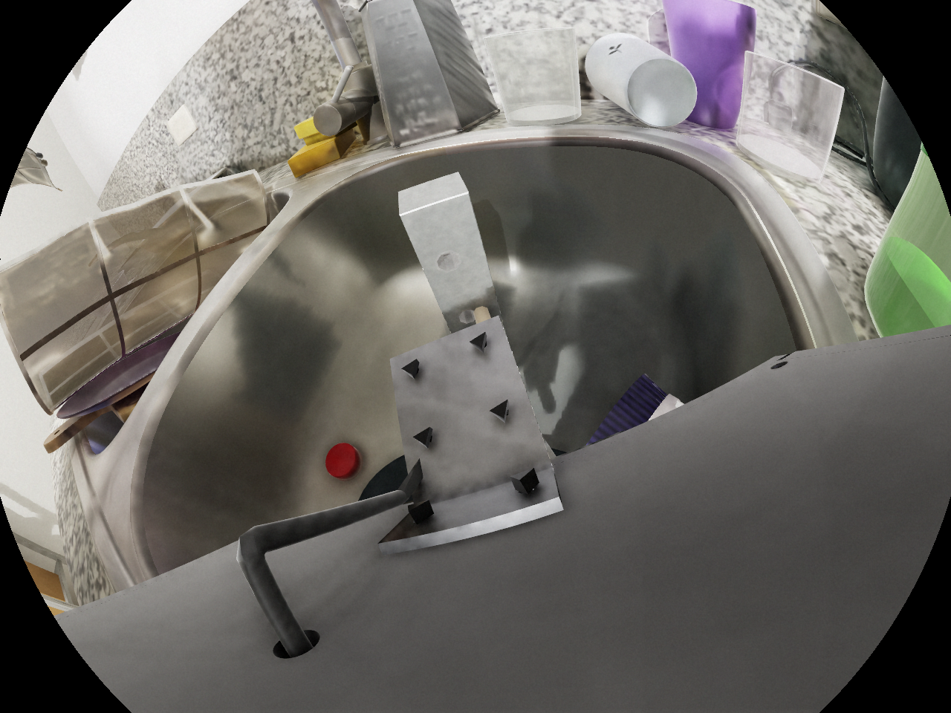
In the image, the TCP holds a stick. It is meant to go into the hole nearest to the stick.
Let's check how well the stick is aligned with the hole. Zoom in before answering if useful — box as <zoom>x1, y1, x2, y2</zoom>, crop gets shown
<zoom>420, 240, 520, 340</zoom>
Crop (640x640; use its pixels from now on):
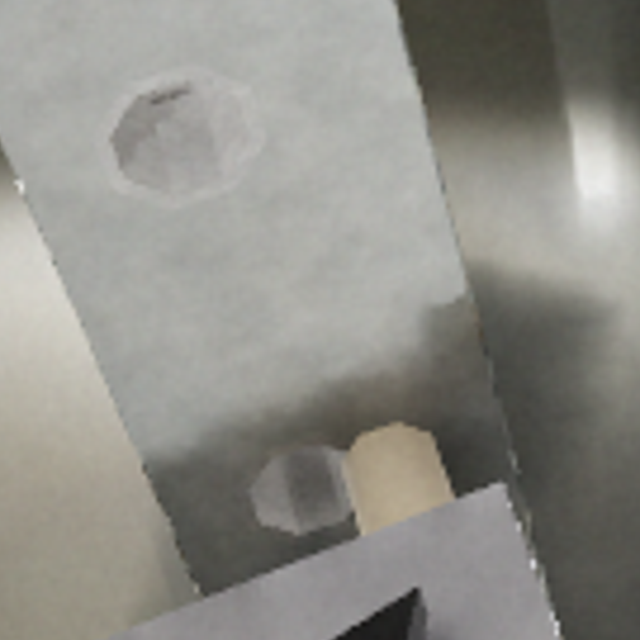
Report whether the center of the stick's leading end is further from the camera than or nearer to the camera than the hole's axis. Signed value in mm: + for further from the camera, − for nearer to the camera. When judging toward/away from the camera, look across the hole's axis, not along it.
-5.3
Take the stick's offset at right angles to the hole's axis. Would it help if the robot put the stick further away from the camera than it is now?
Yes
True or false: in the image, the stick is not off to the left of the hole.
True
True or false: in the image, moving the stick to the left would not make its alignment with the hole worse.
True
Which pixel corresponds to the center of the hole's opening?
(308, 490)
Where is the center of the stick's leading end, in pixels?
(389, 462)
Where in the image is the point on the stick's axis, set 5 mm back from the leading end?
(400, 494)
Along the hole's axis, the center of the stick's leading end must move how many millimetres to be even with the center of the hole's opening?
4.6 mm
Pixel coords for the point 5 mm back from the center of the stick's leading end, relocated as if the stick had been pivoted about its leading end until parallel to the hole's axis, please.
(400, 494)
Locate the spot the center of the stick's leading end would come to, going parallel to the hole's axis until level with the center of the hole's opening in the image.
(380, 432)
